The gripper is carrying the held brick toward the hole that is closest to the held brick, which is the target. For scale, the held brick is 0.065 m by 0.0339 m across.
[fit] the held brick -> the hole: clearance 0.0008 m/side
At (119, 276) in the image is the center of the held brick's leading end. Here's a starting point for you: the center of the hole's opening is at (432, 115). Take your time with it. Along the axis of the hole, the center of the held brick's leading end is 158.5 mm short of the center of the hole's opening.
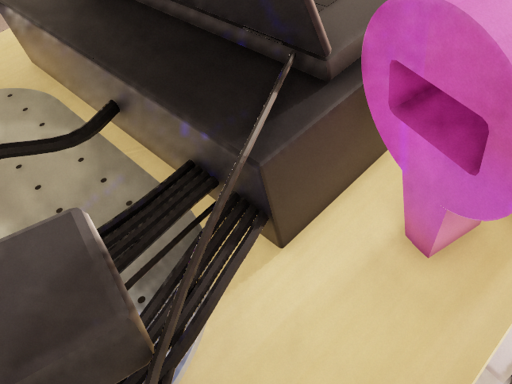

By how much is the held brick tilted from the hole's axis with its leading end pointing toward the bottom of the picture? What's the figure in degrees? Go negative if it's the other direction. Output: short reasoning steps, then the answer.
Leading end at (119, 276)
30 mm back along its center line: (39, 318)
If it were straight, that would be at (42, 318)
The difference has a component of 1.2 px toward the top of the picture
At about 2.71 px/mm, that's 1.2 / 2.71 = 0.4 mm
Its tail end leans asin(0.4 / 30) = 1° that way, so its leading end points toward the bottom of the picture
Answer: 1

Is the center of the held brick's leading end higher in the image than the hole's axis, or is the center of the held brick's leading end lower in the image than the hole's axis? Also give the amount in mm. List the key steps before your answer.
Leading end at (119, 276), hole at (432, 115)
Gap along the axis ≈ 158.5 mm
Pushed straight in, it lands at (429, 112)
Its miss has a component of 4.5 px toward the top of the picture
Scale that way ≈ 2.03 px/mm
Offset = 4.5 / 2.03 = 2.2 mm
Answer: Higher, 2.2 mm

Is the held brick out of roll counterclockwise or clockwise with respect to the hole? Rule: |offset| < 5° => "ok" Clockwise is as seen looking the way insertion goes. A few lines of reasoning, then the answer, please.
Across its leading end, its midline runs from (95, 227) to (148, 338)
Matched to the hole, that would run from (95, 227) to (148, 337)
So it's rolled about 0°
Answer: ok

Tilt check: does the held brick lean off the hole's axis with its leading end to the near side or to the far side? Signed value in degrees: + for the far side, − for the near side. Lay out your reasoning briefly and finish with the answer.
Leading end at (119, 276)
30 mm back along its center line: (39, 318)
If it were straight, that would be at (42, 318)
The difference has a component of 3.1 px to the near side
At about 0.91 px/mm, that's 3.1 / 0.91 = 3.4 mm
Its tail end leans asin(3.4 / 30) = 7° that way, so its leading end points to the far side
Answer: 7

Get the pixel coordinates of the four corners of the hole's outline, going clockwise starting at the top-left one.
(389, 55), (491, 123), (477, 180), (388, 110)

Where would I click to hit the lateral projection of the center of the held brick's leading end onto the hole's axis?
(122, 281)

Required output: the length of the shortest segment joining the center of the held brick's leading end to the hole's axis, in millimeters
2.2 mm
